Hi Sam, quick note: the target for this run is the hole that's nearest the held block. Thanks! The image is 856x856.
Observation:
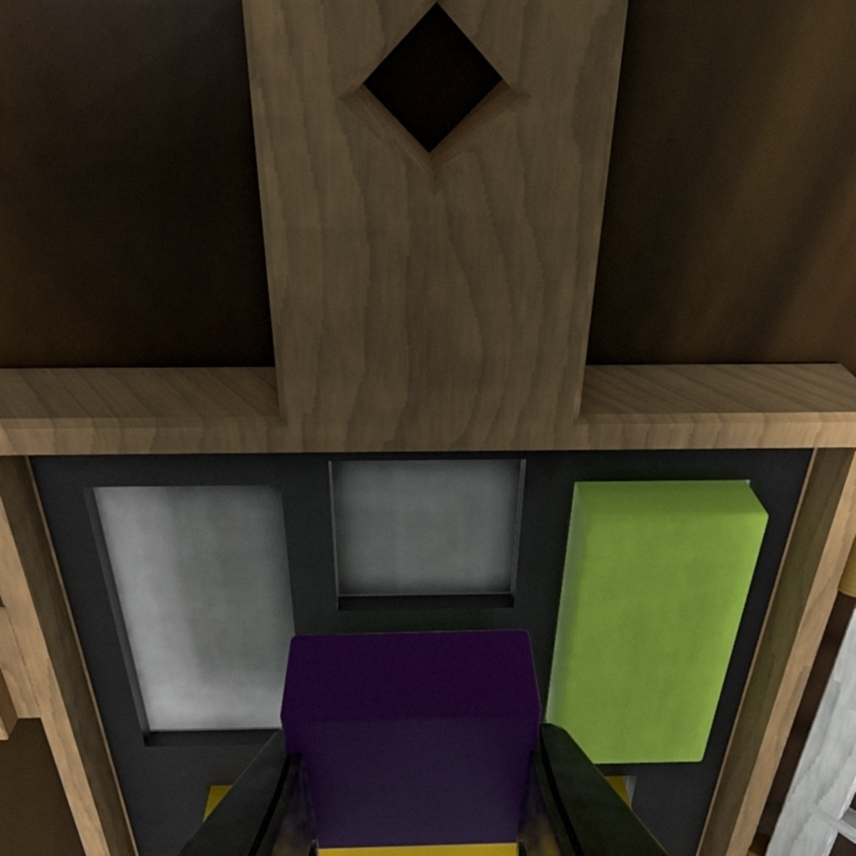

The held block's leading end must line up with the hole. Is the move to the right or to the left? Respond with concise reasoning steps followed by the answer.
Leading end at [412, 702], hole at [426, 538]
Gap along the axis ≈ 33.1 mm
Pushed straight in, it lands at [408, 536]
Its miss has a component of 18.0 px to the left
Scale that way ≈ 6.31 px/mm
Offset = 18.0 / 6.31 = 2.9 mm
Answer: Right

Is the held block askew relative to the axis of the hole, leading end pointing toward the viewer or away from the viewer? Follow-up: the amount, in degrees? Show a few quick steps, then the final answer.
Leading end at [412, 702]
10 mm back along its center line: [413, 777]
If it were straight, that would be at [414, 772]
The difference has a component of 5.7 px away from the viewer
At about 5.75 px/mm, that's 5.7 / 5.75 = 1.0 mm
Its tail end leans asin(1.0 / 10) = 6° that way, so its leading end points toward the viewer
Answer: 6° toward

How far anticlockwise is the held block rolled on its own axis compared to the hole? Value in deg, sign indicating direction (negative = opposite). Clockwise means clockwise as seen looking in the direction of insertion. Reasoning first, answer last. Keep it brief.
Across its leading end, its midline runs from [302, 705] to [522, 699]
Matched to the hole, that would run from [301, 704] to [522, 701]
So it's rolled about 1° anticlockwise
Answer: 1

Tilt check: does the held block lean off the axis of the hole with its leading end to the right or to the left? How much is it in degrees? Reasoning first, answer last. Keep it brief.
Leading end at [412, 702]
10 mm back along its center line: [413, 777]
If it were straight, that would be at [414, 772]
The difference has a component of 1.1 px to the left
At about 8.83 px/mm, that's 1.1 / 8.83 = 0.1 mm
Its tail end leans asin(0.1 / 10) = 1° that way, so its leading end points to the right
Answer: 1° right

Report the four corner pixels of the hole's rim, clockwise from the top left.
[327, 460], [526, 458], [514, 608], [336, 611]

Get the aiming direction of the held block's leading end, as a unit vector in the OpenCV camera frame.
[-0.02, -0.59, 0.81]
